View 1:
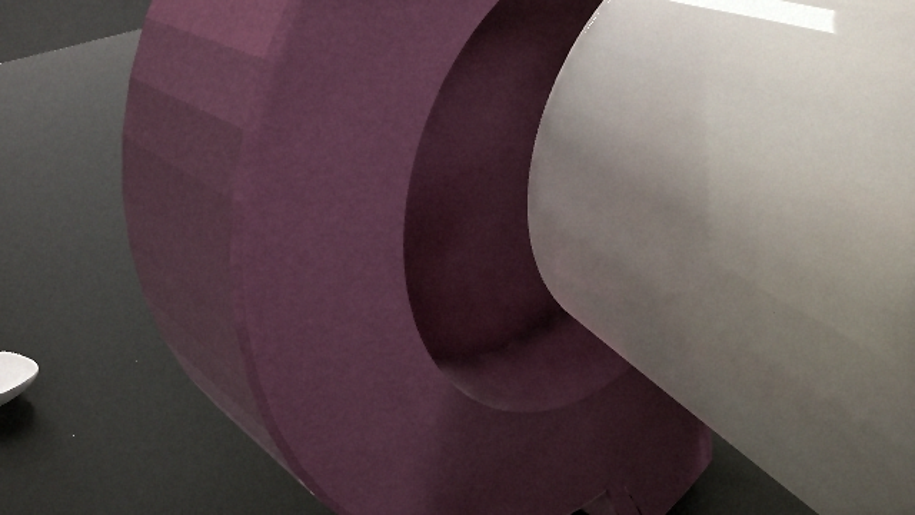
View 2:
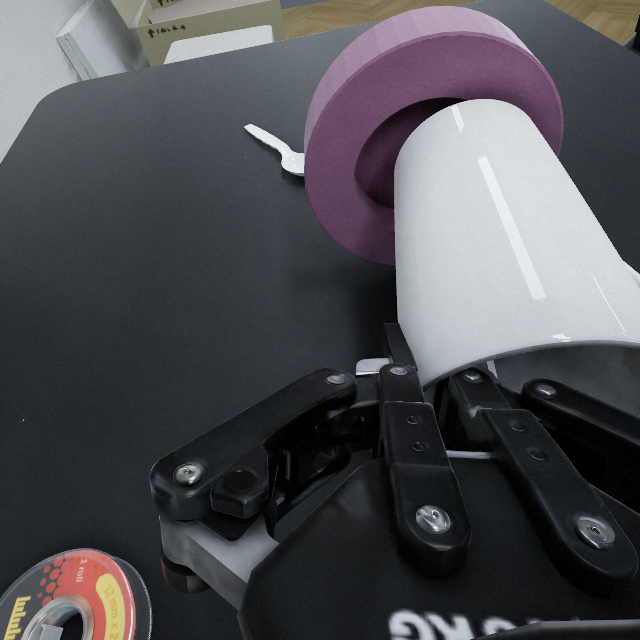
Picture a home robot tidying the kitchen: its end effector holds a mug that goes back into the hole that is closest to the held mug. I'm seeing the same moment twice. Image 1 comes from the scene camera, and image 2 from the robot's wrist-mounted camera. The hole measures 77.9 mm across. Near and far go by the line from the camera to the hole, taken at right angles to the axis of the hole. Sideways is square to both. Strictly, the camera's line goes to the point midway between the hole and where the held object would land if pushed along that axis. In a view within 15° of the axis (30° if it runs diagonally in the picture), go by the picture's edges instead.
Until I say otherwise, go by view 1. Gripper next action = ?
Swing the mug's tail end 6° toward the top of the picture, pivoting on its leading end. Shift the mug 12.2 mm toward the bottom of the picture and 11.6 mm toward the viewer. Then slide it straight in.
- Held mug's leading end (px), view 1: (680, 136)
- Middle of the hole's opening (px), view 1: (598, 189)
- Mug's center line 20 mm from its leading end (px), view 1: (781, 179)
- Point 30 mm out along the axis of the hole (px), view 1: (757, 247)
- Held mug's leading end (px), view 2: (463, 165)
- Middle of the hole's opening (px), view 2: (429, 175)
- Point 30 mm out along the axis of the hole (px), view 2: (440, 210)
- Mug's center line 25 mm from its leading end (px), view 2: (472, 198)
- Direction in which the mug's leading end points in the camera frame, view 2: [0.00, -0.83, 0.56]
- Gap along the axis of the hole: 3.2 mm
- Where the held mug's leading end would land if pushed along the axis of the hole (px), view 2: (461, 161)
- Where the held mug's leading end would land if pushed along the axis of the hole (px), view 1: (664, 132)
